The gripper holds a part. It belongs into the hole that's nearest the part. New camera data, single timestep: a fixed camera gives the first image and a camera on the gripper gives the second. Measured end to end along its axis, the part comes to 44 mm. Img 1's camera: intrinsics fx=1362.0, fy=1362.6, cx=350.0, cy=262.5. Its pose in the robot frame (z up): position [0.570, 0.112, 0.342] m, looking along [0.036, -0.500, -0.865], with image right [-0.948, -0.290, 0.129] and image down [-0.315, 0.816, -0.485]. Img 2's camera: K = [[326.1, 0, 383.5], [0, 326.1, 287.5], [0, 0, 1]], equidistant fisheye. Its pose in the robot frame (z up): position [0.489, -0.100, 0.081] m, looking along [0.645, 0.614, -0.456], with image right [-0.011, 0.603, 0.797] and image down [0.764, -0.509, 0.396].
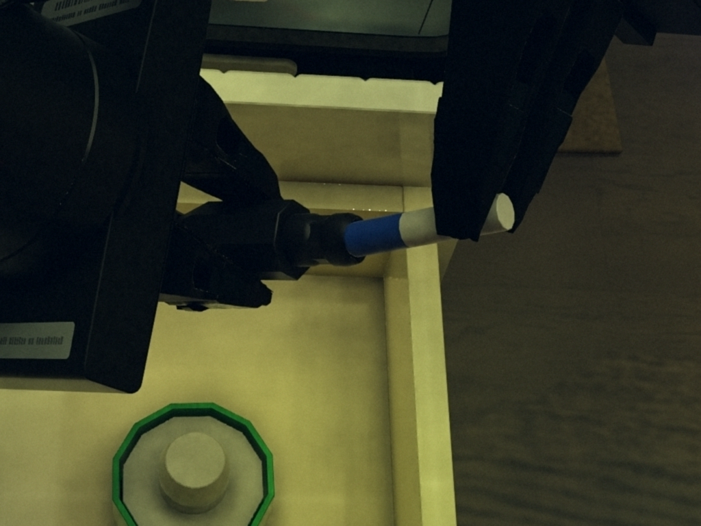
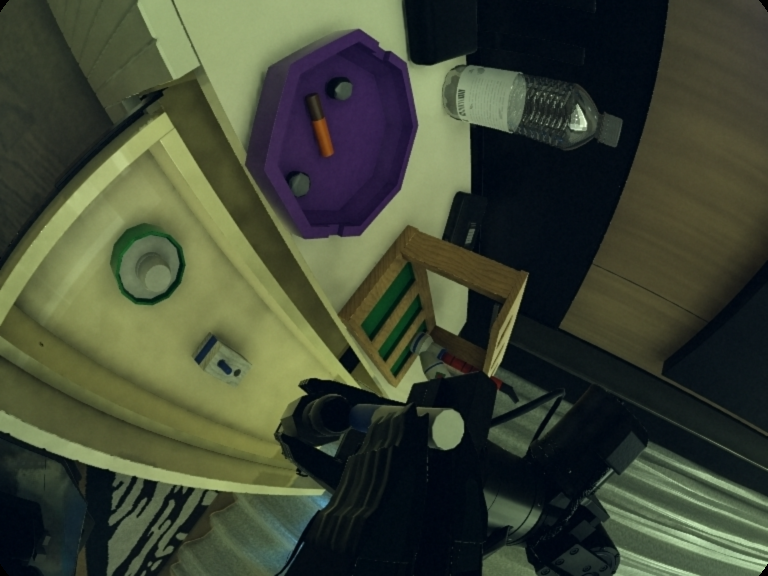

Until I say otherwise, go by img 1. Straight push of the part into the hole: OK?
Not yet. Swing the part's rear end 8.7° toward the bottom of the picture and 3.8° to the far side, pivoting on its leading end. Shift the part 7.2 mm to the far side. Then slide it straight in.
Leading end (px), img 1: (351, 240)
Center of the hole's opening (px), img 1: (357, 239)
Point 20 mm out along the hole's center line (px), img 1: (427, 239)
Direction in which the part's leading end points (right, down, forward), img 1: [-0.82, 0.14, 0.55]
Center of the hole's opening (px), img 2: (336, 414)
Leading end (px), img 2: (360, 417)
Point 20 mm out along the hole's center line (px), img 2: (360, 407)
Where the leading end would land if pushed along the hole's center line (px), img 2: (357, 417)
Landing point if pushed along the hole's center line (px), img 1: (343, 240)
